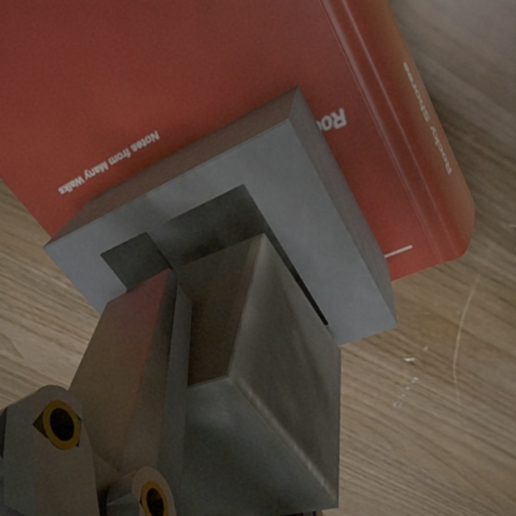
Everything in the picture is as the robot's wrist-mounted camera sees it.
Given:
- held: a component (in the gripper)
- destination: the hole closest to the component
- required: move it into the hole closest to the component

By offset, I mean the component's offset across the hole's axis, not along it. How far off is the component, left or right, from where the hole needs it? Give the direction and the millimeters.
9.9 mm right
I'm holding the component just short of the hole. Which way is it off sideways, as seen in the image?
Right.
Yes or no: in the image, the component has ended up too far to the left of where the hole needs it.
No
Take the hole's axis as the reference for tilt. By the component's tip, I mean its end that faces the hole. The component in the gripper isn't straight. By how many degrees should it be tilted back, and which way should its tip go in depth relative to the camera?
5°, tip away from the camera
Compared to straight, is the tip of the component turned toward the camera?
Yes
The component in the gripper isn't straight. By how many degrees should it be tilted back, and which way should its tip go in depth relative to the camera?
5°, tip away from the camera
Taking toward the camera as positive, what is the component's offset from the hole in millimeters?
-4.1 mm
